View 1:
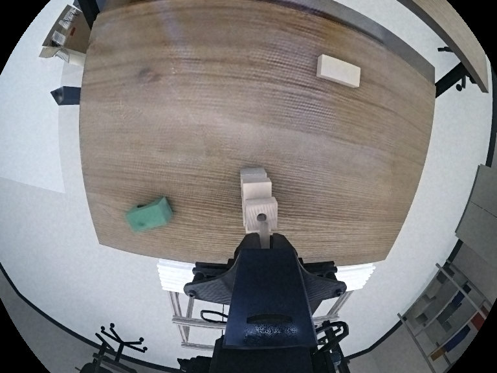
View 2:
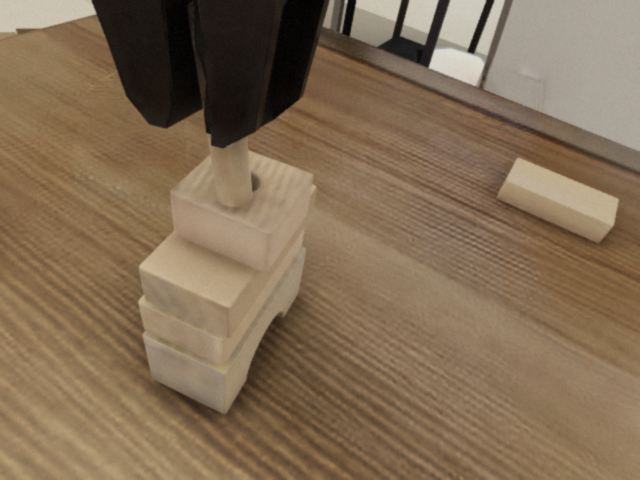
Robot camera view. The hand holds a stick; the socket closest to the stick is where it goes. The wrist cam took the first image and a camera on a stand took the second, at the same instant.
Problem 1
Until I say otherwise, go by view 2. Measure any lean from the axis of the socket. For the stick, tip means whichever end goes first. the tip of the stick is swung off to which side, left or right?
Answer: right
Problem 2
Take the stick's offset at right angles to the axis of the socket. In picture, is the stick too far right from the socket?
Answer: No
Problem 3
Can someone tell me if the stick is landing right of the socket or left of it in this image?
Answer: It's landing left of it.
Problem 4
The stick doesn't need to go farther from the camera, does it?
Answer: Yes, it does.
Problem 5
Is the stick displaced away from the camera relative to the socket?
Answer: No
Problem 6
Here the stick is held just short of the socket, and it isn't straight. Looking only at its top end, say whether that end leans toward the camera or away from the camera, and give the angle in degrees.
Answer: Away from the camera, 3°
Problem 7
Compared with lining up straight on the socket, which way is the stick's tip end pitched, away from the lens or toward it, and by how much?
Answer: Toward the lens, 3°
